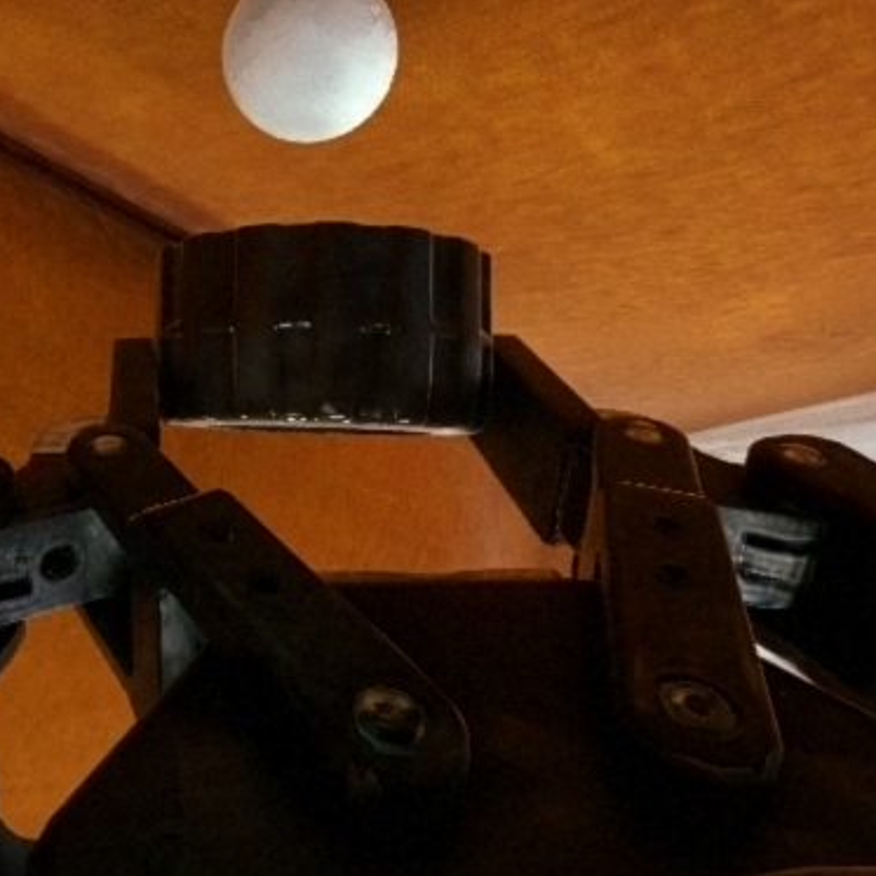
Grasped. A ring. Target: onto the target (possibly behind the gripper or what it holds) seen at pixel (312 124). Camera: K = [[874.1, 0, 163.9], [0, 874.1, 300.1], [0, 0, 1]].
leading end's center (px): [317, 261]
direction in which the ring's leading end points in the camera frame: [0.04, -0.98, 0.17]
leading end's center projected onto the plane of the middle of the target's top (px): [309, 116]
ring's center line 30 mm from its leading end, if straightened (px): [326, 413]
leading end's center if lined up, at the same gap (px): [321, 267]

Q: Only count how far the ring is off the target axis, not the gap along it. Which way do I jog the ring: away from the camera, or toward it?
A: away

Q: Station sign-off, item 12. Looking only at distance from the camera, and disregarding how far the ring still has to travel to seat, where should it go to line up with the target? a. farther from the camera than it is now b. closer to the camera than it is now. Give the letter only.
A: a

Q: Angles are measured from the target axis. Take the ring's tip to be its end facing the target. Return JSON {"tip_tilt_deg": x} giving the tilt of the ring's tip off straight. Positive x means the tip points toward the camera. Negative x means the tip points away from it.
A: {"tip_tilt_deg": 15}

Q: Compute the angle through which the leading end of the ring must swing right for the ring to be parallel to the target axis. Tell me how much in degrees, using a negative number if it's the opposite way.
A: -4

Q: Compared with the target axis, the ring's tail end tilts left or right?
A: left
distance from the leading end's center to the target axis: 2.8 mm
